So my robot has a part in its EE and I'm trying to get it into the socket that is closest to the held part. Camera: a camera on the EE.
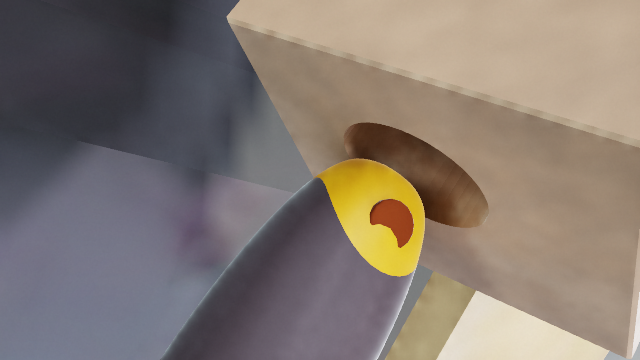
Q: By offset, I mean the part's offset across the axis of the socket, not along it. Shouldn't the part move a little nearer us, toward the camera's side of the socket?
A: Yes

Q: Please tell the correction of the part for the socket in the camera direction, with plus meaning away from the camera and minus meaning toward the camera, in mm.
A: -5.2 mm

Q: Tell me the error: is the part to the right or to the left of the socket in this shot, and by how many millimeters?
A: To the left, 3.4 millimeters
